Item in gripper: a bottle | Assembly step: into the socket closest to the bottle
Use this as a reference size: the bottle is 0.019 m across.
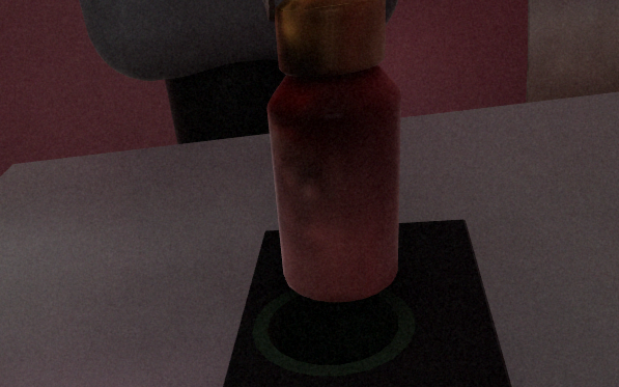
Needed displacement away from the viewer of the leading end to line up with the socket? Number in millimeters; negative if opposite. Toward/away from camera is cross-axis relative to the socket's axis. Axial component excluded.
-4.2

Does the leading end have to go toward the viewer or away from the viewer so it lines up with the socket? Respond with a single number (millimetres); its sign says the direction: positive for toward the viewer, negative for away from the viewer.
+4.2

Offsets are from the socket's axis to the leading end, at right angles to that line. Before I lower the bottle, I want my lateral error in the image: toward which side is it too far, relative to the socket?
The right.

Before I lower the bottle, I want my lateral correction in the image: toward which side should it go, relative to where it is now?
The left.

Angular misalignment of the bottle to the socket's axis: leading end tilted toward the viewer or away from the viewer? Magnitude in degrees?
toward, 1.7°

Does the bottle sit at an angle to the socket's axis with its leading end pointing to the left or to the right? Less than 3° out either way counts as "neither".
neither

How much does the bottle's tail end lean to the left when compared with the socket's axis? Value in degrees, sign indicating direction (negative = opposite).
-0.9

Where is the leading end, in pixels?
x=340, y=279

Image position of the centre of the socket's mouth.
x=331, y=323

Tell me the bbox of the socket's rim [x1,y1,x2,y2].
[267, 288, 398, 364]

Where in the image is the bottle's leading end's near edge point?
x=342, y=308

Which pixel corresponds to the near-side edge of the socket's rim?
x=334, y=365

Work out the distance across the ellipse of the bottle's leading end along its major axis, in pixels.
111 px

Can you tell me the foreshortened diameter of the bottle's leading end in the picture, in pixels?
54 px

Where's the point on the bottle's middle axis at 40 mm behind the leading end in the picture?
x=330, y=21

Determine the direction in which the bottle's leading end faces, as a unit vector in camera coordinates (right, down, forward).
[0.14, 0.82, 0.55]

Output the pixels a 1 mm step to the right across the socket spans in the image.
5.9

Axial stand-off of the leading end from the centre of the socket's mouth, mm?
6.2 mm

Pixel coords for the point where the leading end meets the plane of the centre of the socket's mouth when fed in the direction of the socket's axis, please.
x=341, y=309
